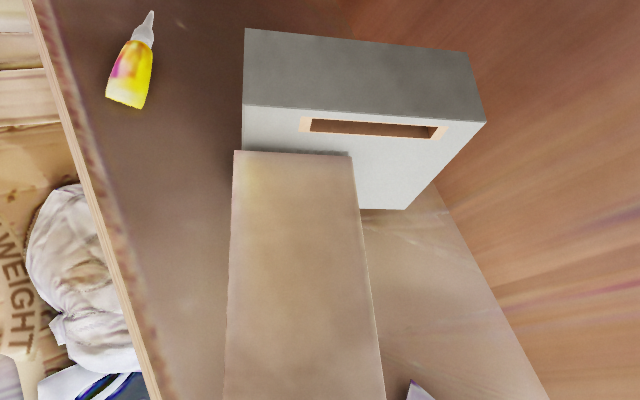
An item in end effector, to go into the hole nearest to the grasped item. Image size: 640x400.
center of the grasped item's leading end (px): [294, 156]
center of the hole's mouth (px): [374, 129]
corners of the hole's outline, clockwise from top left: [312, 118], [439, 127], [429, 138], [308, 131]
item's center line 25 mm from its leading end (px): [297, 214]
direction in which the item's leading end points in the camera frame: [-0.08, -0.86, 0.50]
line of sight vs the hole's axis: 56°
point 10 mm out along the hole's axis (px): [377, 153]
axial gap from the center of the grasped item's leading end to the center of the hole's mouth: 2.0 mm
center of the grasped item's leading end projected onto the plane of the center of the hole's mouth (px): [294, 152]
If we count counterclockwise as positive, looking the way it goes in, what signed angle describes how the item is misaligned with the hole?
-3°
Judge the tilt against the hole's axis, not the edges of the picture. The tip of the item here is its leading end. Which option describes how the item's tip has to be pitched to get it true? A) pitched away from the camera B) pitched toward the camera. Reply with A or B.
B
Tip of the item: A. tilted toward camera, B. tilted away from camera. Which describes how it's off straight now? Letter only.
B
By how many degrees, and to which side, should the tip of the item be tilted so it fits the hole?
2° to the right
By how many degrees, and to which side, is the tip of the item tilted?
2° to the left
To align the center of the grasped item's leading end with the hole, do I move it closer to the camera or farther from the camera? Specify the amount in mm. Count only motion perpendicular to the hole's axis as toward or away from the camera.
10.3 mm closer
